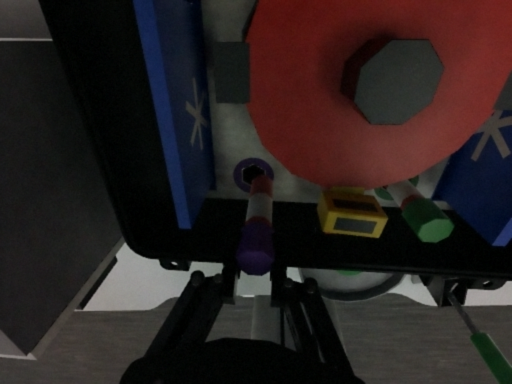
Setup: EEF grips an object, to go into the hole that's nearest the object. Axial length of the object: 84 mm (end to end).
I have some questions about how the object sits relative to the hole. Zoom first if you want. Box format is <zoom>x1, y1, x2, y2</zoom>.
<zoom>220, 130, 320, 230</zoom>
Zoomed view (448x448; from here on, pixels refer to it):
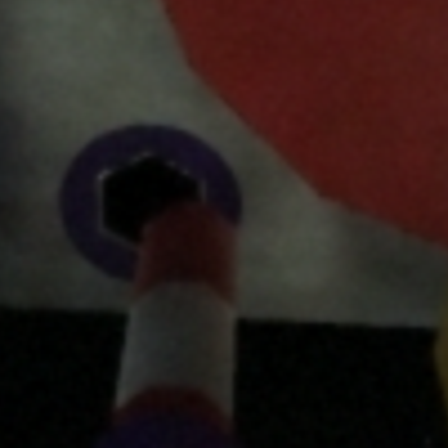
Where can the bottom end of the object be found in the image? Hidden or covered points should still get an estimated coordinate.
(192, 217)
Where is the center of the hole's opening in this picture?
(149, 208)
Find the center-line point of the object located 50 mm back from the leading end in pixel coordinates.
(175, 403)
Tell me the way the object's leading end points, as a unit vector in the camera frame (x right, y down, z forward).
[0.07, -0.55, 0.83]
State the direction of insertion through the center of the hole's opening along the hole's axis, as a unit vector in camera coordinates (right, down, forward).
[0.07, -0.53, 0.85]
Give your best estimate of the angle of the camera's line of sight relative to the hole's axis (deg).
29 degrees
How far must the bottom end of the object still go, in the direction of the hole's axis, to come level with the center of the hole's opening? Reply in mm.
6 mm
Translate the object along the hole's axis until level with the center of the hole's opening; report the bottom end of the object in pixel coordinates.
(194, 201)
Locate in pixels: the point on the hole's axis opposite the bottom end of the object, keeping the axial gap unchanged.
(147, 224)
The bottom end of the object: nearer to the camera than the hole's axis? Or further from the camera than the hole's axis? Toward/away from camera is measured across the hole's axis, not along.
Nearer
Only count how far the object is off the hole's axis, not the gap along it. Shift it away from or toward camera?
Away
